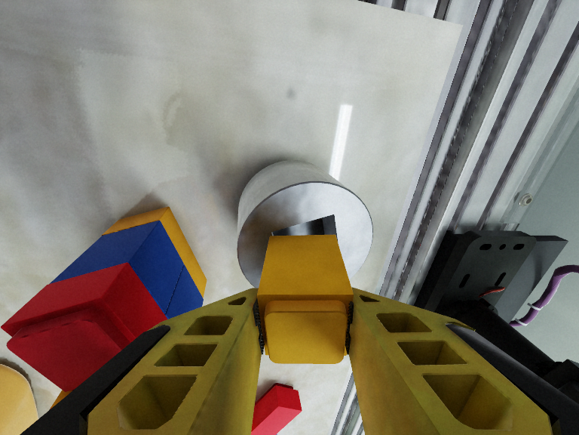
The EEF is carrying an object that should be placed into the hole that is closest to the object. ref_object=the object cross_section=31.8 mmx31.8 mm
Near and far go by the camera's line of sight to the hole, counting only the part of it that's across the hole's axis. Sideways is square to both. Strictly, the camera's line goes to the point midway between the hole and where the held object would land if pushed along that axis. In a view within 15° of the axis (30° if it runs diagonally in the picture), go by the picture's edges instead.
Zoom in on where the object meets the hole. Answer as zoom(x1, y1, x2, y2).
zoom(250, 160, 450, 360)
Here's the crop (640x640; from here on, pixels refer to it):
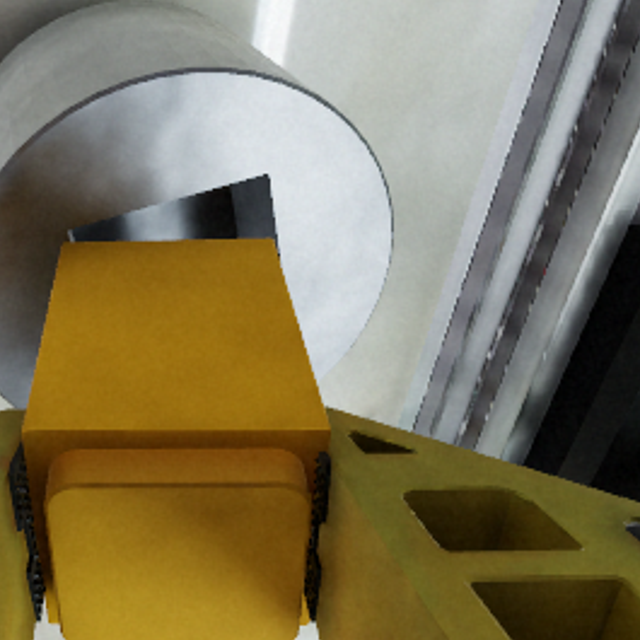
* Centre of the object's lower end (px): (168, 325)
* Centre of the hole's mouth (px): (187, 285)
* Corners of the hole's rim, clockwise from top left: (67, 230), (269, 172), (290, 332), (113, 386)
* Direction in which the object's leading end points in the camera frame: [0.03, -0.44, 0.90]
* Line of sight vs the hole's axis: 37 degrees
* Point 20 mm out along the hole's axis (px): (225, 364)
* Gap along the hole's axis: 4.6 mm
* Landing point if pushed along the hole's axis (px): (161, 308)

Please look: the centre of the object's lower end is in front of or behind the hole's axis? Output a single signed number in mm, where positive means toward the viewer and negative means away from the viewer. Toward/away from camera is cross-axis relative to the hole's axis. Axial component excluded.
-2.4

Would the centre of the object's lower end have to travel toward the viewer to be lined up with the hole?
Yes

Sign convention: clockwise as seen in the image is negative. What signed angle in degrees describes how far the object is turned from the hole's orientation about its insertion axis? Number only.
-10

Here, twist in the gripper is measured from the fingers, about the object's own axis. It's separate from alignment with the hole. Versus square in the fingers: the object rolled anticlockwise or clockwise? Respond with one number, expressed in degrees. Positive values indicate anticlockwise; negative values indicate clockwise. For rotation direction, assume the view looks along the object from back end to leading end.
0

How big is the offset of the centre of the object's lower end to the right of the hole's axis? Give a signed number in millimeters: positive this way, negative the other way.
-5.4

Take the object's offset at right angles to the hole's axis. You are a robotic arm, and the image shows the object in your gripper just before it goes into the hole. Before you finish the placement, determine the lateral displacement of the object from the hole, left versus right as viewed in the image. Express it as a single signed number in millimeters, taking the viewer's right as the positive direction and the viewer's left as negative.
-5.4 mm

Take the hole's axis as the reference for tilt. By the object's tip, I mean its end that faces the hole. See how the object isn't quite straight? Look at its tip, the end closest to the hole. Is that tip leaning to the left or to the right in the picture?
Right

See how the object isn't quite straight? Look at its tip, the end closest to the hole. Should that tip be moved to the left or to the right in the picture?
Left
